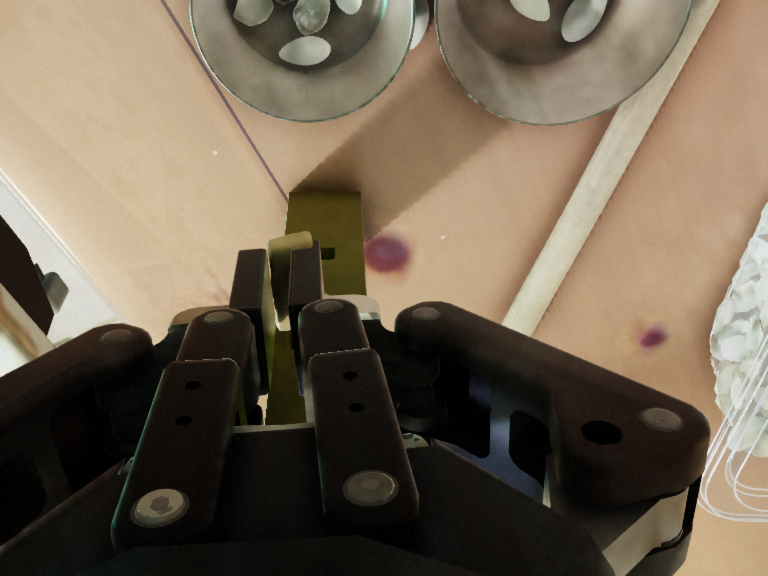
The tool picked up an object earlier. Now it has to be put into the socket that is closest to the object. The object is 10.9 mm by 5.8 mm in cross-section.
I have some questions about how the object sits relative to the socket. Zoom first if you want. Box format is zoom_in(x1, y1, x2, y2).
zoom_in(190, 190, 380, 380)
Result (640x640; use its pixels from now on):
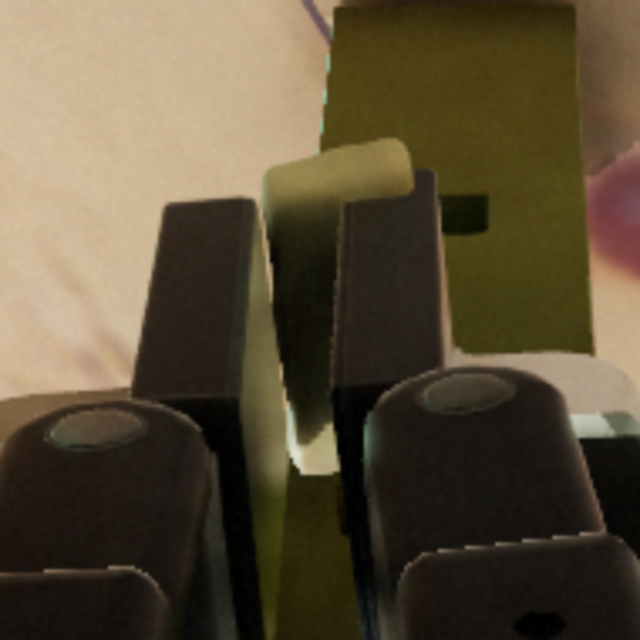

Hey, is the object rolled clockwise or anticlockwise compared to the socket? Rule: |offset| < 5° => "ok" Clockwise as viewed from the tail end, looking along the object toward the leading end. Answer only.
Anticlockwise

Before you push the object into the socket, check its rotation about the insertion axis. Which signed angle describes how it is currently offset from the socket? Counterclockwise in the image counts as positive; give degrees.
+9°

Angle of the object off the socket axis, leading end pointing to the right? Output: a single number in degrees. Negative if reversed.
1
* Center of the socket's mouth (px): (412, 512)
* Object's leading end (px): (356, 460)
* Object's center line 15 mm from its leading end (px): (344, 301)
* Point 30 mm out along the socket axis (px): (399, 184)
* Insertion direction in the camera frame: [-0.02, 0.82, 0.57]
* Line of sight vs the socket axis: 51°
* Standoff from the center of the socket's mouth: 5.3 mm
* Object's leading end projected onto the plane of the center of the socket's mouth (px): (359, 513)
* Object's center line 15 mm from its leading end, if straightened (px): (347, 298)
